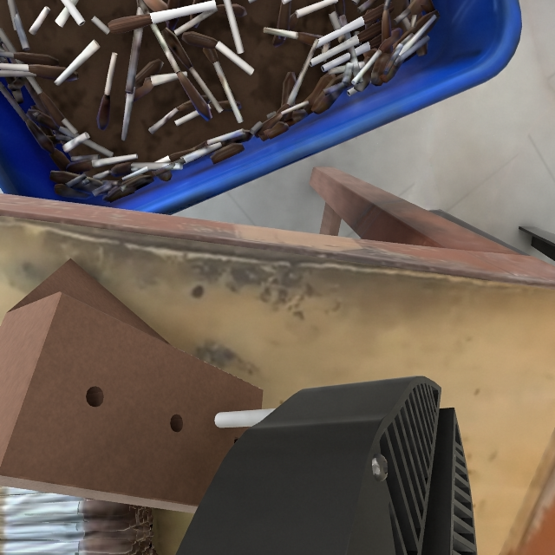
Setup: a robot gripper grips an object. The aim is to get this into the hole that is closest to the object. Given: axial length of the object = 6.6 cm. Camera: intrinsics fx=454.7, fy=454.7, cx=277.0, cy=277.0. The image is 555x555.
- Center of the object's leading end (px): [219, 420]
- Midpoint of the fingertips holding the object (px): [392, 406]
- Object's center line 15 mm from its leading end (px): [255, 417]
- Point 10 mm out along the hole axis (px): [197, 420]
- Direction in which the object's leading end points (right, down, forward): [-0.80, 0.22, 0.56]
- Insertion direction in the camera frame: [-0.82, 0.25, 0.52]
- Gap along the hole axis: 22.3 mm
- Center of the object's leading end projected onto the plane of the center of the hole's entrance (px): [170, 425]
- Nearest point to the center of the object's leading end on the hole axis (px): [225, 417]

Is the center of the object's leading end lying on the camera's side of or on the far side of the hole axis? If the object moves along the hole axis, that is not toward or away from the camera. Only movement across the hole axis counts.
Camera's side

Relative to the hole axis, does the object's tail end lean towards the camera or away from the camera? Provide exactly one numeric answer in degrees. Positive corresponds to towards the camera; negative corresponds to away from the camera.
2

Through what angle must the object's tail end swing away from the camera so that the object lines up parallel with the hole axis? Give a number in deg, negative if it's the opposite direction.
2
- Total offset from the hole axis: 2.9 mm
